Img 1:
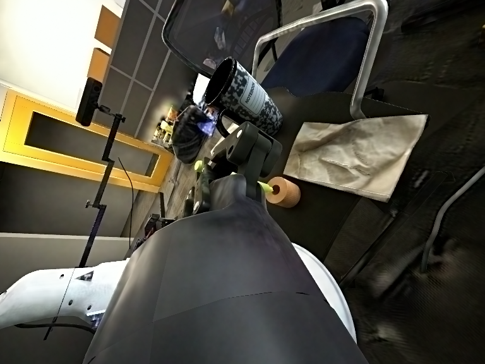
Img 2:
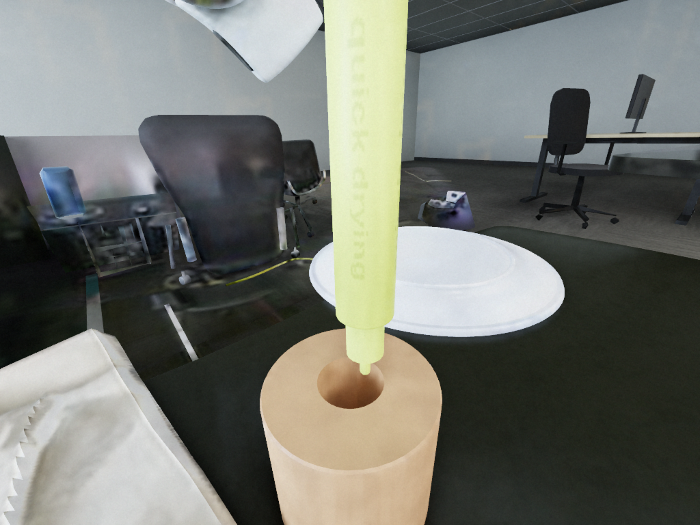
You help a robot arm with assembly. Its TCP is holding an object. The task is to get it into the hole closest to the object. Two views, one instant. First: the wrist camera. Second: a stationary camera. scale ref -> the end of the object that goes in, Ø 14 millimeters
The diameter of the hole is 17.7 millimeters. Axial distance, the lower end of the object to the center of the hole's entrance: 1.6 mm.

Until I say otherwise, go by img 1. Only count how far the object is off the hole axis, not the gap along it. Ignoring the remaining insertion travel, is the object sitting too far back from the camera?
Yes.
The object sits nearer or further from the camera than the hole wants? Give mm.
Further, 3 mm.
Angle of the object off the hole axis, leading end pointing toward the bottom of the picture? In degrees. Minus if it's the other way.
-2
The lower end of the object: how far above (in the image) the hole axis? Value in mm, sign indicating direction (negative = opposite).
-3
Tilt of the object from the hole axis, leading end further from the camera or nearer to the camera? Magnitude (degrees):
further, 1 degree
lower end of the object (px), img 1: (273,190)
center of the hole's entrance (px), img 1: (275,189)
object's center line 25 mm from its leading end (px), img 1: (263,187)
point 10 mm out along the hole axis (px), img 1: (271,188)
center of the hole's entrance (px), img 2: (350,380)
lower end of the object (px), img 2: (365,373)
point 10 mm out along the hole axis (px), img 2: (349,349)
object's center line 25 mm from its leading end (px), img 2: (364,288)
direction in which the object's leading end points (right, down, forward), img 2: [0.02, 0.93, 0.37]
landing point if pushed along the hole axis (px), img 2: (365,378)
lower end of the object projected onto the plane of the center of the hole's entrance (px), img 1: (273,191)
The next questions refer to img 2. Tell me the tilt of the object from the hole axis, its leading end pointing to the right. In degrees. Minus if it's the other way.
0
